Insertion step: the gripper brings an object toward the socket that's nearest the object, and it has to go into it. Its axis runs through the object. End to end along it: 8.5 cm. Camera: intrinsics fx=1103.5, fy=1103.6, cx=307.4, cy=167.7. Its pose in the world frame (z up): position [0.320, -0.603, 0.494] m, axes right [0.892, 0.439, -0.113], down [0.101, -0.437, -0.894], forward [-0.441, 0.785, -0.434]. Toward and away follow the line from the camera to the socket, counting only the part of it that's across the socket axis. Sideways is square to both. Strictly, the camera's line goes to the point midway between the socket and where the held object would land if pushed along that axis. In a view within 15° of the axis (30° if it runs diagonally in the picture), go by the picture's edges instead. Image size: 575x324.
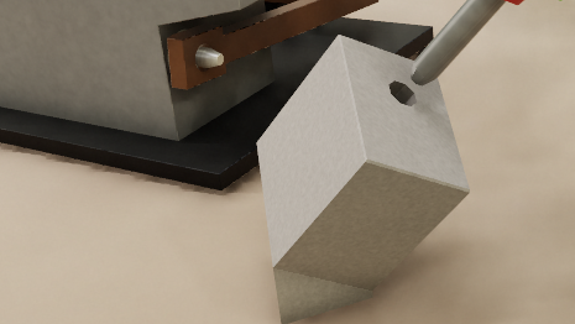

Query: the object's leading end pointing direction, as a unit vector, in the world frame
[-0.67, 0.05, -0.74]
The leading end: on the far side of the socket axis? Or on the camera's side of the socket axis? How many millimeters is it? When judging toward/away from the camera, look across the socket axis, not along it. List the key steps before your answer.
Leading end at (417, 79), socket at (402, 93)
Gap along the axis ≈ 5.4 mm
Pushed straight in, it lands at (406, 91)
Its miss has a component of 4.0 px away from the camera
Scale that way ≈ 1.8 px/mm
Offset = 4.0 / 1.8 = 2.2 mm
=> Far side, 2.2 mm
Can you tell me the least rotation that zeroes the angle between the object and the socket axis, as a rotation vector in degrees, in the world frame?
[-2, -1, 2]
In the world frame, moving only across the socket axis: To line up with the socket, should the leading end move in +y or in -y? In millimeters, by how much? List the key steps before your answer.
Move right ≈ -0.6 mm, along [0.75, 0.03, -0.66]
Move away from the camera ≈ -2.2 mm, along [-0.02, 1.00, 0.02]
y: -0.6 × 0.03 + -2.2 × 1.0 = -2.2 mm
=> -y, 2.2 mm
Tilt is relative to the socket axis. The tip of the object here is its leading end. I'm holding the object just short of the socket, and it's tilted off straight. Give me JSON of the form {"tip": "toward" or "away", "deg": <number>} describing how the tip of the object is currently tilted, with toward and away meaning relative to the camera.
{"tip": "away", "deg": 3}
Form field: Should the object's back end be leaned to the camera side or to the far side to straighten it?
The back end should be leaned 3° to the far side.
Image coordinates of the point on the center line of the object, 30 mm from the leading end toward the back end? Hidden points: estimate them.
(477, 10)
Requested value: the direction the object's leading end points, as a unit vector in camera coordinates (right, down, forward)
[-0.49, 0.58, 0.65]
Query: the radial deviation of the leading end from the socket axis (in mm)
2.3 mm
